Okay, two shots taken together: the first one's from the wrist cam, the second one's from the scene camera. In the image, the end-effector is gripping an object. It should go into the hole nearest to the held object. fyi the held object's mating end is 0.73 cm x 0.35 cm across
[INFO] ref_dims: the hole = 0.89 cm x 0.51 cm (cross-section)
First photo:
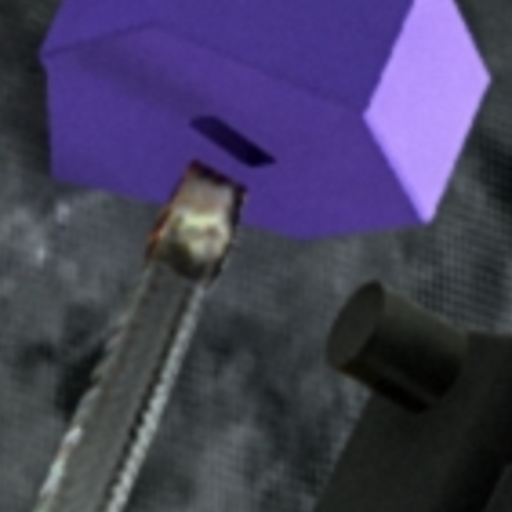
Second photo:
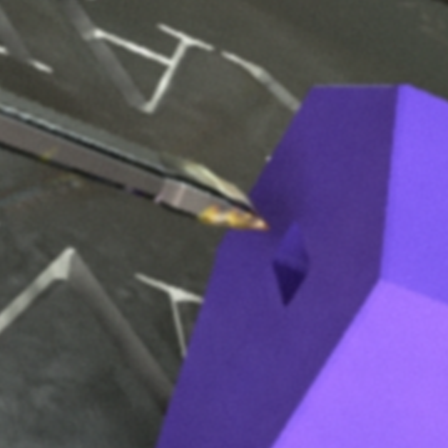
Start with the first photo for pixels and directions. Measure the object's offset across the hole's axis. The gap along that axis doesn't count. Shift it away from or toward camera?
Away
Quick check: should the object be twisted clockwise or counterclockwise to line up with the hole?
clockwise
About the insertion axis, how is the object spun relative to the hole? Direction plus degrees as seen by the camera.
CCW 10°
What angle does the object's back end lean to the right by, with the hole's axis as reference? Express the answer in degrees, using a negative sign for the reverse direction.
+1
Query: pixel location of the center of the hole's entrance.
(231, 141)
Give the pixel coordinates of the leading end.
(220, 173)
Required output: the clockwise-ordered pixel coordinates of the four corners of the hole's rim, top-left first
(182, 120), (212, 114), (280, 162), (249, 168)
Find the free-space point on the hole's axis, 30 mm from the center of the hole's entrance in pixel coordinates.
(109, 417)
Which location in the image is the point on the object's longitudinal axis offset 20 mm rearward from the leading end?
(141, 361)
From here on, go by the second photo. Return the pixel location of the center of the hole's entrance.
(290, 262)
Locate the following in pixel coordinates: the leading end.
(260, 215)
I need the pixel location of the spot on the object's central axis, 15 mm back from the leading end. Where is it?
(116, 161)
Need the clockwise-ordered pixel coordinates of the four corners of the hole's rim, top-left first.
(296, 216), (311, 266), (285, 309), (270, 259)
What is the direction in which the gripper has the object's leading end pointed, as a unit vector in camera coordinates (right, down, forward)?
[0.88, 0.27, 0.38]
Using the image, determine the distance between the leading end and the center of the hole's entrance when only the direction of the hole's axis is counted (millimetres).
5
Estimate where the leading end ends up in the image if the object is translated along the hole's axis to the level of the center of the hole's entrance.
(303, 232)
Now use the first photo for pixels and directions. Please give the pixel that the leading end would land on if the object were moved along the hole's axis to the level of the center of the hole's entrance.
(239, 131)
